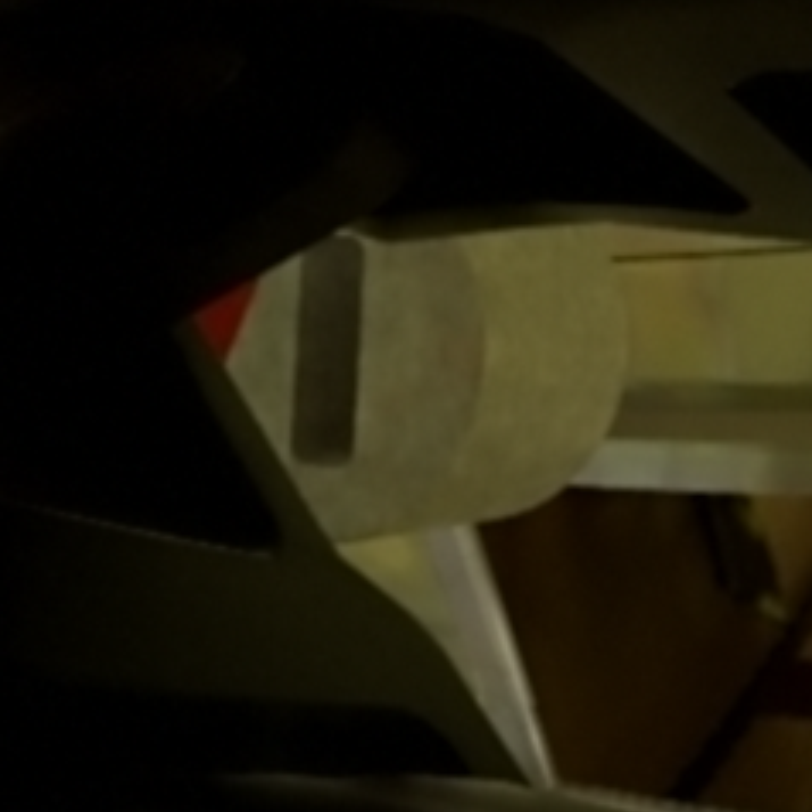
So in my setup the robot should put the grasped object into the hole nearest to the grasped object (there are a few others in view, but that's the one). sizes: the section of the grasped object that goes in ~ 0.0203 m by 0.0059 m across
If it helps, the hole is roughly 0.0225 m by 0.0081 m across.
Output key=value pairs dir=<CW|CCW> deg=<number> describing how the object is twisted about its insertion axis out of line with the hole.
dir=CW deg=13.8

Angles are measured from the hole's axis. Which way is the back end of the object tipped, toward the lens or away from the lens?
Toward the lens

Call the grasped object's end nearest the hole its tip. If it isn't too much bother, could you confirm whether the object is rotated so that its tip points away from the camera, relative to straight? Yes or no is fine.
Yes

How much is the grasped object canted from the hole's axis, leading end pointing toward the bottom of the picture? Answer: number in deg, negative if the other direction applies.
11.8

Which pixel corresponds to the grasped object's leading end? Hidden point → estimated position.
[215, 340]

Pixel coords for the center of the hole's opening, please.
[327, 351]

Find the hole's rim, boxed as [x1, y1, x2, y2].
[288, 234, 365, 469]

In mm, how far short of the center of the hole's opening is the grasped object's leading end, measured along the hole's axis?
14.6 mm

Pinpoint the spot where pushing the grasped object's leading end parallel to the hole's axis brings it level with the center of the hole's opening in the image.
[323, 340]
